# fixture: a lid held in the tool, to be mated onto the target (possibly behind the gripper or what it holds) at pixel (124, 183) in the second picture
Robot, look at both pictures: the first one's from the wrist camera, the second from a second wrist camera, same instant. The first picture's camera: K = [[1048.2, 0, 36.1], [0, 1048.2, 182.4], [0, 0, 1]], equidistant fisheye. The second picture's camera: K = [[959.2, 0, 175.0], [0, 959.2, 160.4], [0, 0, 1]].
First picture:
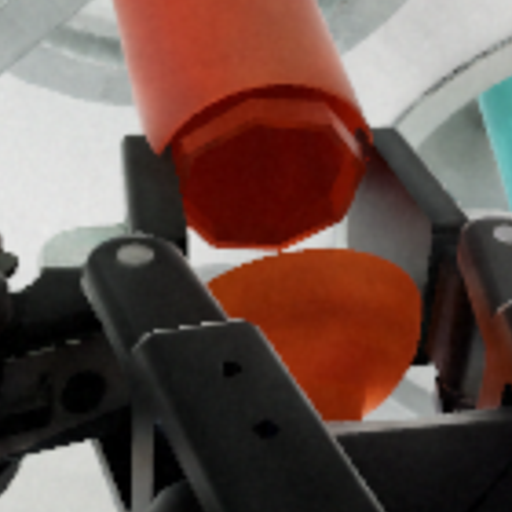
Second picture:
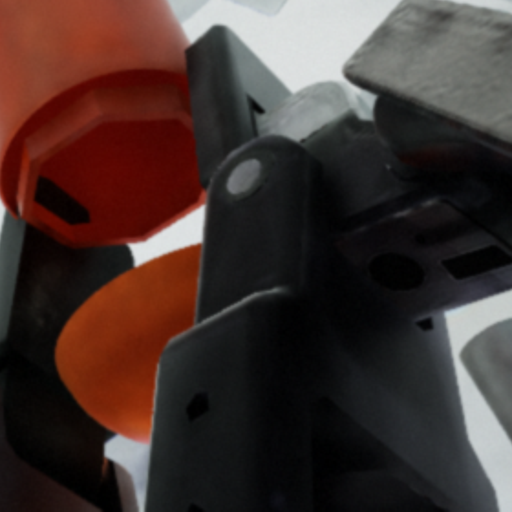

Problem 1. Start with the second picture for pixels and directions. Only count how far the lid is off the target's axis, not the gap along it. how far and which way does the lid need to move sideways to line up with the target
2.7 mm left

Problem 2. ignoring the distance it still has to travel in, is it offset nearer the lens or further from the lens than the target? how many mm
further from the lens, 2.8 mm
